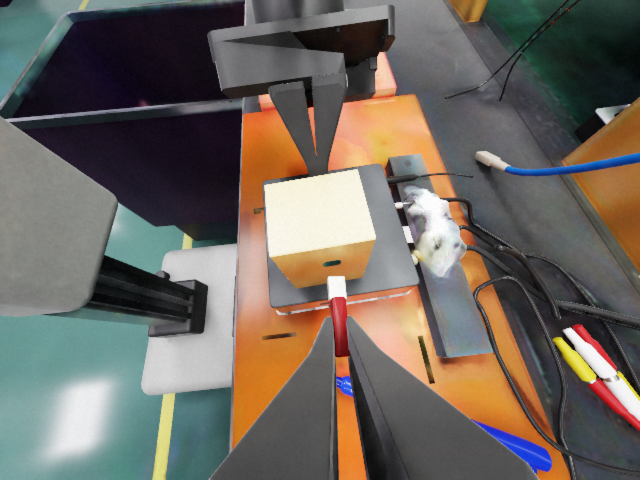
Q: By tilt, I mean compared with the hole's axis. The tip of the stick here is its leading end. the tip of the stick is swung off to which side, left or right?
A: right

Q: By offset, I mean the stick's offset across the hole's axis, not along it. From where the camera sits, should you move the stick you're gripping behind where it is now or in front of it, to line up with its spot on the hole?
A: Behind
